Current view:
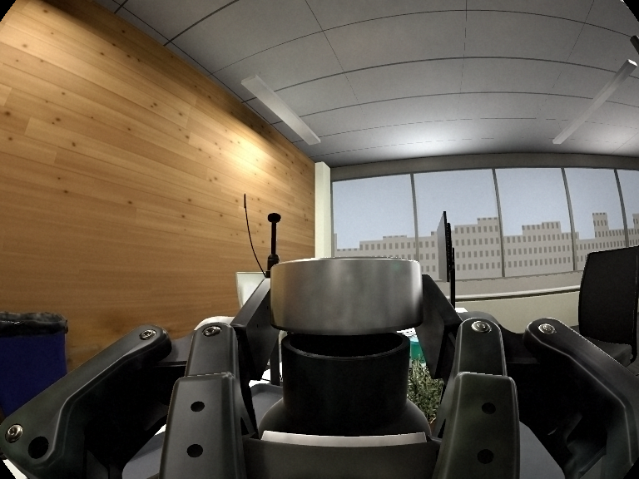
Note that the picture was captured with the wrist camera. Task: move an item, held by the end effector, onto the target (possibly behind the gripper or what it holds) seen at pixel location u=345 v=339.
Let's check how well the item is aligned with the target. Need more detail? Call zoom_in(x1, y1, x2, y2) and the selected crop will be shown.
zoom_in(190, 160, 450, 420)
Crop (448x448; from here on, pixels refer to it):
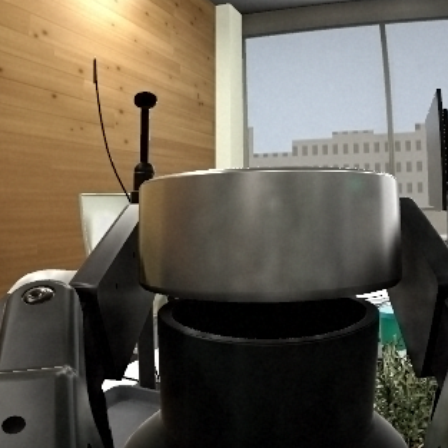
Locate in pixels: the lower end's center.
x=270, y=287
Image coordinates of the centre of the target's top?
x=268, y=309
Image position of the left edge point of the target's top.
x=159, y=306
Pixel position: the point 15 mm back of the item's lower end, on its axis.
x=269, y=218
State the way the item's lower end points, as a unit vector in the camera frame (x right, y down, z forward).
[0.00, 0.97, -0.23]
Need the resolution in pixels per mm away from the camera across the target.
1.1
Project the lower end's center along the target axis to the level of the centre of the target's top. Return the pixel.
x=270, y=309
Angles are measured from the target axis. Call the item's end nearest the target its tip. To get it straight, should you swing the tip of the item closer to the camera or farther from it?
farther
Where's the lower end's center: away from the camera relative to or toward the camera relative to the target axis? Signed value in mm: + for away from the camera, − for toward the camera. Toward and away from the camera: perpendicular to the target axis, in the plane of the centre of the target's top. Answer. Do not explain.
-0.6
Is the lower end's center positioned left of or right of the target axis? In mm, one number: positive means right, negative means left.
0.4
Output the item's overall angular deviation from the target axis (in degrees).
6 degrees
